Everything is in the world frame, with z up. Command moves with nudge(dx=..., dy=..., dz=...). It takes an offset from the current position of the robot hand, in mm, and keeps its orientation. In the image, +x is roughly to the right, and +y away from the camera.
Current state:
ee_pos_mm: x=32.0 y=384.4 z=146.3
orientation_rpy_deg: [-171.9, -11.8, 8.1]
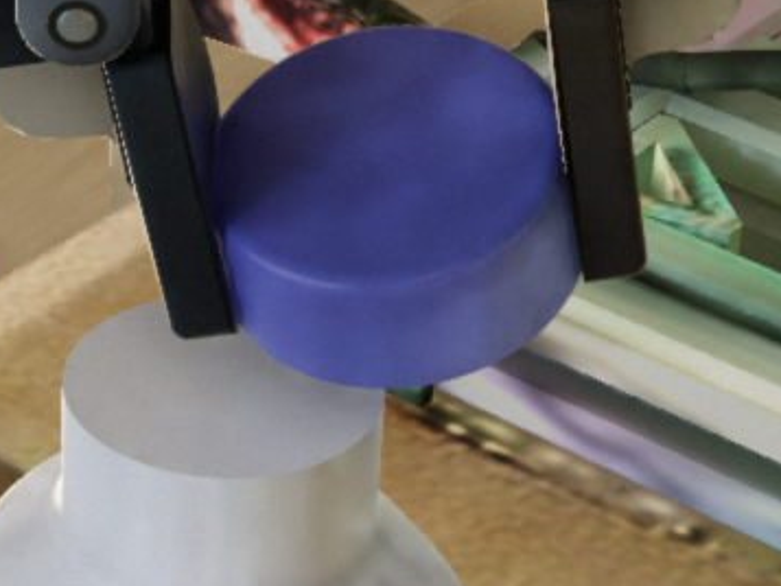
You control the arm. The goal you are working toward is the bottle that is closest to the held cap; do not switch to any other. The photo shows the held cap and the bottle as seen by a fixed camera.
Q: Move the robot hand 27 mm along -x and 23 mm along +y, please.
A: nudge(dx=-27.0, dy=23.0, dz=0.0)
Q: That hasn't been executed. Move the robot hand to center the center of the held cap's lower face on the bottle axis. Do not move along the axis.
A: nudge(dx=-17.8, dy=-7.8, dz=0.0)
